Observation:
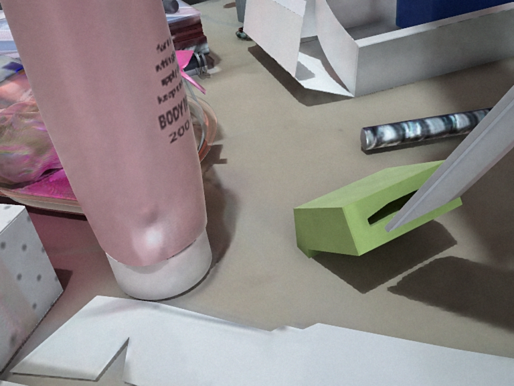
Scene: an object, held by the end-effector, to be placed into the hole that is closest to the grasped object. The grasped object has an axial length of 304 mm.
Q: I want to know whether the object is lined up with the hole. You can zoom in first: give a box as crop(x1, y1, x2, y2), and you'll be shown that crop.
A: crop(224, 50, 514, 340)
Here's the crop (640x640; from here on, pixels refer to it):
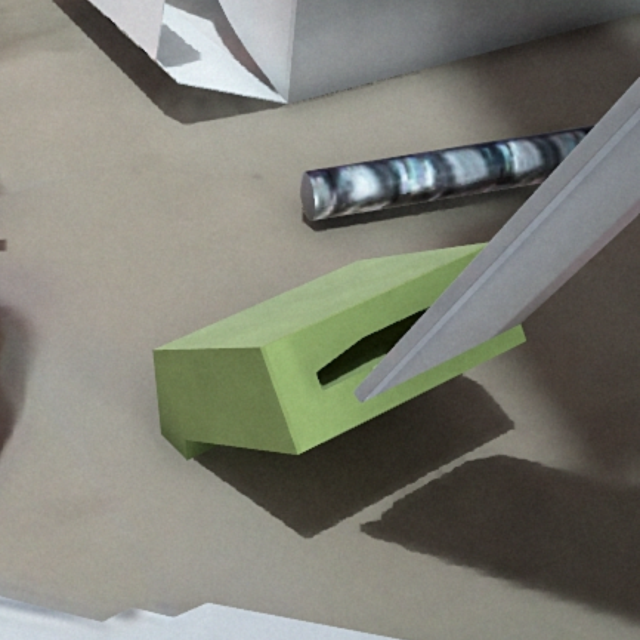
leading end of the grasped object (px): (436, 353)
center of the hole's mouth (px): (400, 336)
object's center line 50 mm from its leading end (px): (634, 154)
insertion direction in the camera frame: [-0.36, 0.04, 0.93]
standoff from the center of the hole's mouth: 10.5 mm
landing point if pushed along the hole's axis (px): (392, 354)
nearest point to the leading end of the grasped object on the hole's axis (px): (444, 335)

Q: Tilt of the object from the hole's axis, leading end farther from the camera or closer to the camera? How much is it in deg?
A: farther, 10°

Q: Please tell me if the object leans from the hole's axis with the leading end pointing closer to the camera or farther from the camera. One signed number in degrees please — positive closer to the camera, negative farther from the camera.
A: -10

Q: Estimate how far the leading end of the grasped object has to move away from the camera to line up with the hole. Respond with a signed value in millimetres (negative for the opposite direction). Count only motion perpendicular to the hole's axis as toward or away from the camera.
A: 1.6

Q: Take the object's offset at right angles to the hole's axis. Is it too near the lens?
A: Yes

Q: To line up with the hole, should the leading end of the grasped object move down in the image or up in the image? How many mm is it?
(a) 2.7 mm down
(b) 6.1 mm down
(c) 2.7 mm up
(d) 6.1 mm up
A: c

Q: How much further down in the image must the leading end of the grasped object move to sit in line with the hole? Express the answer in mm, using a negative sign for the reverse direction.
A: -2.7
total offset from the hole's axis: 3.1 mm
